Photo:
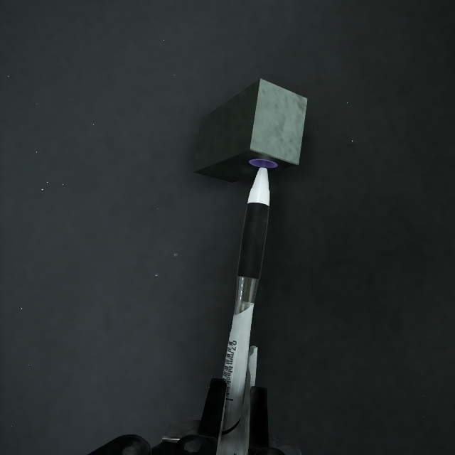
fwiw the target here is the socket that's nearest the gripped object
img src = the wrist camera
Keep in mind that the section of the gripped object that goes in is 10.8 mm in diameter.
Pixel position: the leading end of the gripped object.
(263, 168)

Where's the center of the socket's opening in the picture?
(263, 163)

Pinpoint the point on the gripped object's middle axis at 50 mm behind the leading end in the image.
(249, 271)

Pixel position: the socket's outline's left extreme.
(251, 162)

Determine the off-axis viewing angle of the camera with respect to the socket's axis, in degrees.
74 deg

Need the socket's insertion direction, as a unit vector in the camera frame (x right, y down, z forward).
[0.15, -0.98, 0.10]

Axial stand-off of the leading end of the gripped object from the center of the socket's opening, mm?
3.2 mm

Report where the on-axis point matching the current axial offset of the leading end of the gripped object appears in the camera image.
(262, 169)

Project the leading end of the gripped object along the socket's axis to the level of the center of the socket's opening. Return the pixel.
(264, 162)

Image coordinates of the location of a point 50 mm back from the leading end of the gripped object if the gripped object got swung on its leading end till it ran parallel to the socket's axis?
(248, 271)

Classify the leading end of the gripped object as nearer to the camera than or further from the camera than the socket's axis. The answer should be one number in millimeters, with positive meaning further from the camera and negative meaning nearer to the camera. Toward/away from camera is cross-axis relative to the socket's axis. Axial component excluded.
-2.2

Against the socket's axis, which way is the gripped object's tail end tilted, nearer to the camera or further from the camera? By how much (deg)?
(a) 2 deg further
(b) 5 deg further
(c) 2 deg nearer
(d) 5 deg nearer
d
